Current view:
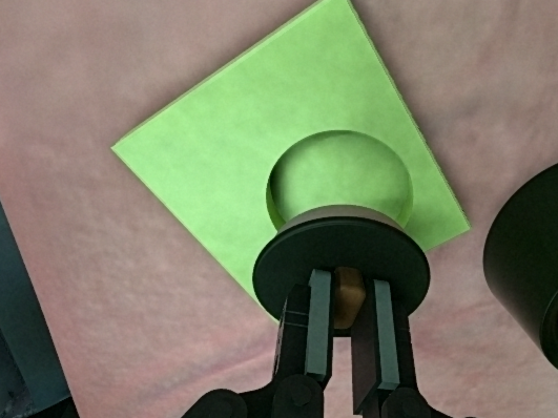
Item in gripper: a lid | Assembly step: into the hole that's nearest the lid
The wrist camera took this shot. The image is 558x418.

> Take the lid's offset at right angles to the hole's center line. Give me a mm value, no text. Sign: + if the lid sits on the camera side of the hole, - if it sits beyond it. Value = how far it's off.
-5
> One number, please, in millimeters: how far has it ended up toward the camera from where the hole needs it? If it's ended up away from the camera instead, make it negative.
-5 mm
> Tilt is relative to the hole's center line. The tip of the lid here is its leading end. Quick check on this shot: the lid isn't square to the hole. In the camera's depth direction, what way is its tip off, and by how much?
Toward the camera, 12°
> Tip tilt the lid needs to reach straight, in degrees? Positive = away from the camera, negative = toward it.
+12°
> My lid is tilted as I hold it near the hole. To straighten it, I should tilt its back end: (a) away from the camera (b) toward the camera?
b
